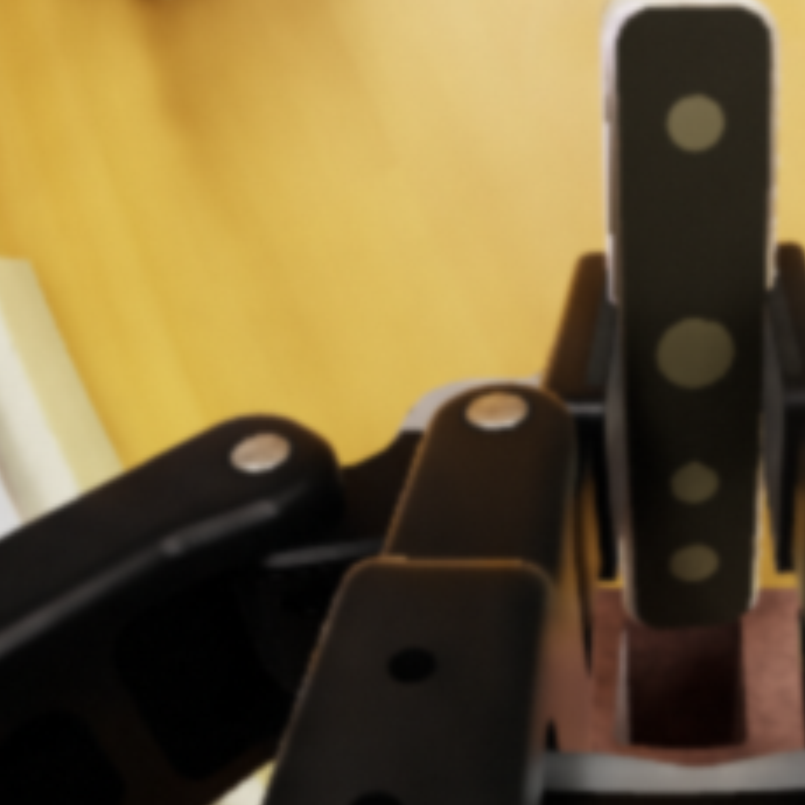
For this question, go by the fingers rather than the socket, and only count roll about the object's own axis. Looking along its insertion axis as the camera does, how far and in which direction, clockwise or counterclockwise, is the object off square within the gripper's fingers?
It's 6° counterclockwise off square in the fingers.
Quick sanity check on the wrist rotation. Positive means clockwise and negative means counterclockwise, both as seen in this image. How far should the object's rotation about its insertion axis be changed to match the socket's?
7°
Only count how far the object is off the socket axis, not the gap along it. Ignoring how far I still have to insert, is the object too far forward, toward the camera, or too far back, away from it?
It's too far back.
